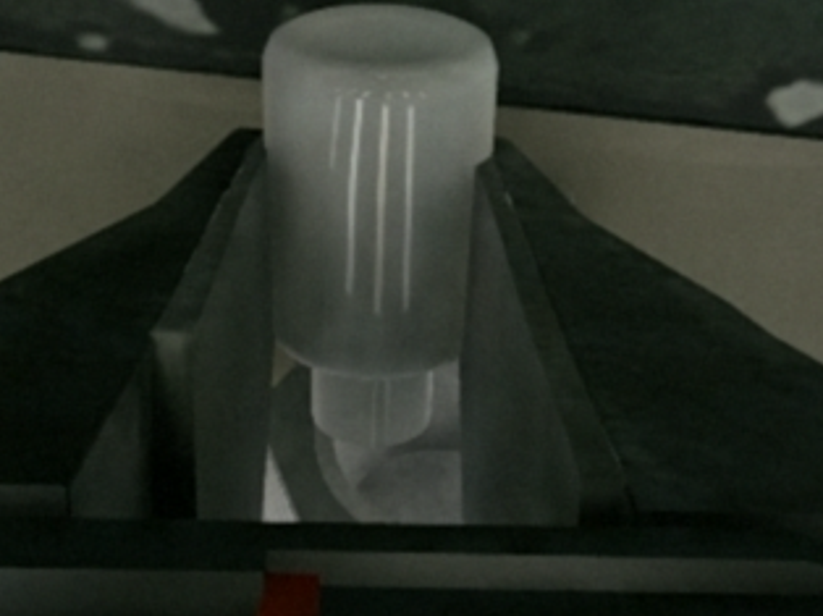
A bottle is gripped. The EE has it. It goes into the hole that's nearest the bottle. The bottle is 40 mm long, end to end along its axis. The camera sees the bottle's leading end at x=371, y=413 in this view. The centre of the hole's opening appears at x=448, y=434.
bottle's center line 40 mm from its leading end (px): x=382, y=35
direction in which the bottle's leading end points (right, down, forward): [-0.02, 0.87, 0.50]
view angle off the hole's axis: 30.3 degrees
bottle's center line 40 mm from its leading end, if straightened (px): x=374, y=155
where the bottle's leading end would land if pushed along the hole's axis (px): x=371, y=447
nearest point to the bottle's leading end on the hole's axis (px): x=451, y=399

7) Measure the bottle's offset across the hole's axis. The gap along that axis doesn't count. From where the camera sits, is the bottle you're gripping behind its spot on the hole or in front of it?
In front

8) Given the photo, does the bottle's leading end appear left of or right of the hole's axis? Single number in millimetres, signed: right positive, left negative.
-8.1

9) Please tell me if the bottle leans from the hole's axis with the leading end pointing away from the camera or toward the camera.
toward

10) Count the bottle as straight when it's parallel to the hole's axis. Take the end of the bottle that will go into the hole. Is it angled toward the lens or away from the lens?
Toward the lens
